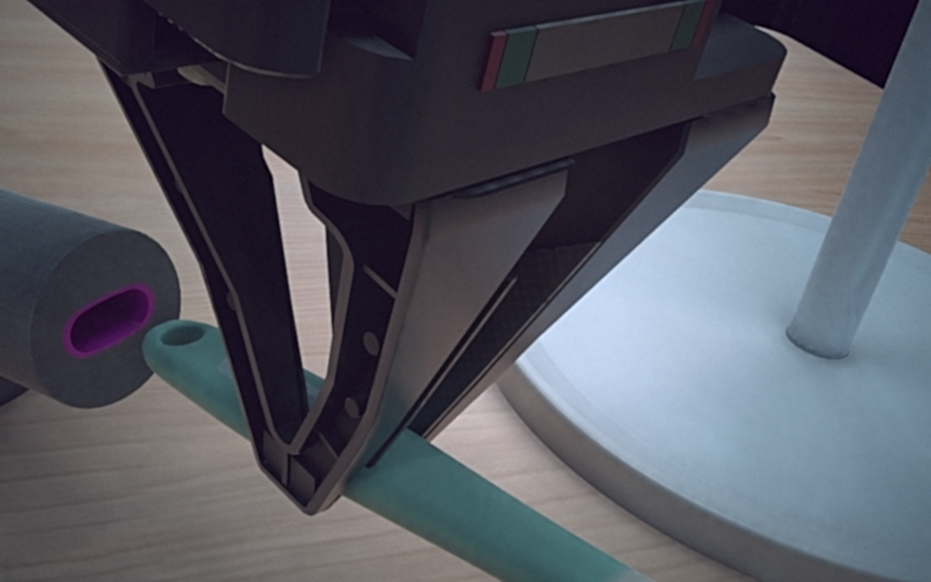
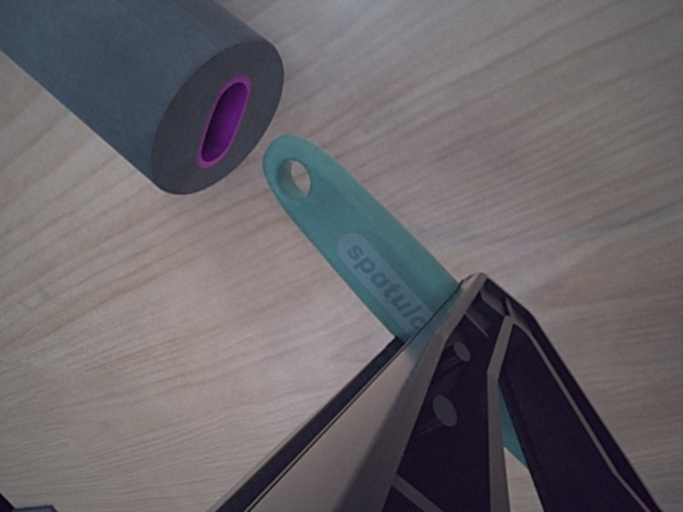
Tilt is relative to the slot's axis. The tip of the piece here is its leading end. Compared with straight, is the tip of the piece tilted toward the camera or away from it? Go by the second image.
The tip is tilted 5° toward the camera.
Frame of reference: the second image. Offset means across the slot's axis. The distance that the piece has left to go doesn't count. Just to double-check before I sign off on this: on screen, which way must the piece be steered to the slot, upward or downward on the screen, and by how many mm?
Downward, 2.6 mm
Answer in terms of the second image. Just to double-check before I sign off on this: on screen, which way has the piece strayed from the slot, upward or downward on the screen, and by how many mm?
Upward, 2.6 mm
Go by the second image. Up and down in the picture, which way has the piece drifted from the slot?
Up
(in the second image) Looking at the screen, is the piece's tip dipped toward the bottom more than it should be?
No
